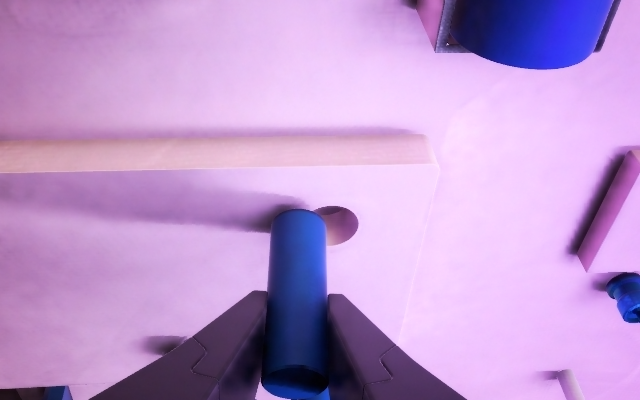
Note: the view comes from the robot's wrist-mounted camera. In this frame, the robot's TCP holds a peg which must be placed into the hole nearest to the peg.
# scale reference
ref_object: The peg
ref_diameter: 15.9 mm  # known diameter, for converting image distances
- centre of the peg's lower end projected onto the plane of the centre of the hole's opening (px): (297, 217)
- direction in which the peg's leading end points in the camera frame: [-0.01, -0.71, 0.71]
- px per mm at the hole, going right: 3.3
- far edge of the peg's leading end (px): (301, 244)
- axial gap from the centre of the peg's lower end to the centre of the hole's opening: 3.6 mm
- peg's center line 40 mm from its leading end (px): (295, 348)
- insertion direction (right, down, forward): [-0.09, -0.69, 0.72]
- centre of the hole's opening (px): (329, 226)
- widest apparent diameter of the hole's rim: 57 px
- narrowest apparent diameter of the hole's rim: 39 px
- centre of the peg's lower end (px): (298, 226)
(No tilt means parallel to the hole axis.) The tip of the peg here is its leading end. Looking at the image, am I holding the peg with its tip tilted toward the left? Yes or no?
No
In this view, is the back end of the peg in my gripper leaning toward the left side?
Yes
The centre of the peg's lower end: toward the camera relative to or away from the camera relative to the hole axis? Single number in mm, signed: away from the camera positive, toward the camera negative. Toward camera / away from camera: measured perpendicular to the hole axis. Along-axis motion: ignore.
-5.4
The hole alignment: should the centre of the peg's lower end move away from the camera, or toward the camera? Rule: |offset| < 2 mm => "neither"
away
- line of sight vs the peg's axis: 47.5°
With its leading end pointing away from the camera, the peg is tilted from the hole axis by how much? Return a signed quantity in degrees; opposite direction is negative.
-1.1
